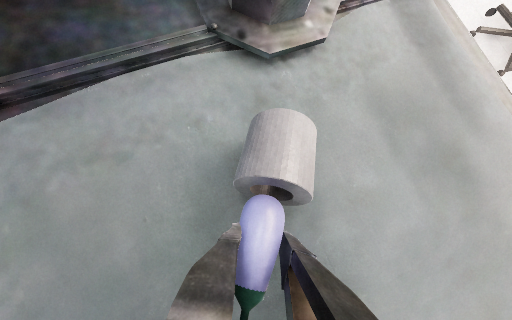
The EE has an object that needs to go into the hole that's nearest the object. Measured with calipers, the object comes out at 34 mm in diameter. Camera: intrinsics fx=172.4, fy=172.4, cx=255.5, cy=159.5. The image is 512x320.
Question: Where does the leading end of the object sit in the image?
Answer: [266, 196]

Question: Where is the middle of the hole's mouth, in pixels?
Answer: [271, 193]

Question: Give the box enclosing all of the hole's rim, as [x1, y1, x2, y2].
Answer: [249, 184, 293, 200]

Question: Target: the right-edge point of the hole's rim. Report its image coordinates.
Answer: [293, 197]

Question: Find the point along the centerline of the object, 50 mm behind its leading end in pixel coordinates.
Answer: [254, 265]

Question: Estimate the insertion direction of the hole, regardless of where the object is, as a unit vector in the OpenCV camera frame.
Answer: [0.21, -0.86, 0.47]

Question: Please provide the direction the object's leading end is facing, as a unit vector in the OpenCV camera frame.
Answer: [0.20, -0.86, 0.47]

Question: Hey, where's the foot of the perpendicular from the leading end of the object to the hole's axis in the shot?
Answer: [270, 196]

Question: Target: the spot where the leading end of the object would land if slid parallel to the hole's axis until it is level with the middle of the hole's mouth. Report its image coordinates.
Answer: [267, 193]

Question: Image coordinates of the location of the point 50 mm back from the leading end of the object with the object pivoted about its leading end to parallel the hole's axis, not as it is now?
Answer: [253, 264]

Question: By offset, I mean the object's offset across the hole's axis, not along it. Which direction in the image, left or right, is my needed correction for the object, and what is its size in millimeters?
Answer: Right, 3.4 mm

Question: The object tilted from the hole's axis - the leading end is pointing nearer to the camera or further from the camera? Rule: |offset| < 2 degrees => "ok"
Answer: ok

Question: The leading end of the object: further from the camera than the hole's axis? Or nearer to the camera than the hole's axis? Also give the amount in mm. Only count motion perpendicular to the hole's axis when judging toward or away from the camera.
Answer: Can't tell exactly from this view: somewhere between 3.0 mm nearer and 8.0 mm further. A closer look or another angle would help.
